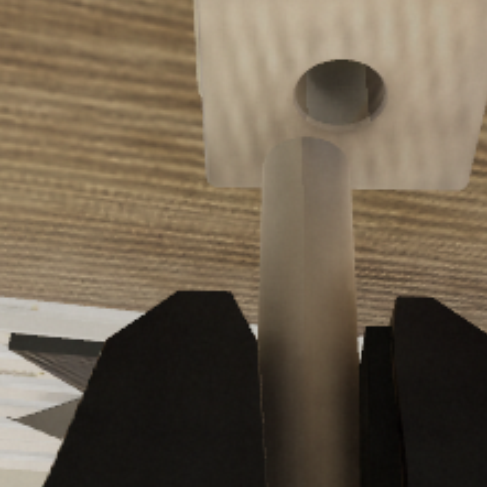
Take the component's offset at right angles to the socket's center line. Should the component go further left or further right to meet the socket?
right
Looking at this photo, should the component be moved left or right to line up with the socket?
It should be moved right.
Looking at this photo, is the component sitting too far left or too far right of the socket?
It's sitting too far left.
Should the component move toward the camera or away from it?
toward
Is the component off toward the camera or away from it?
away
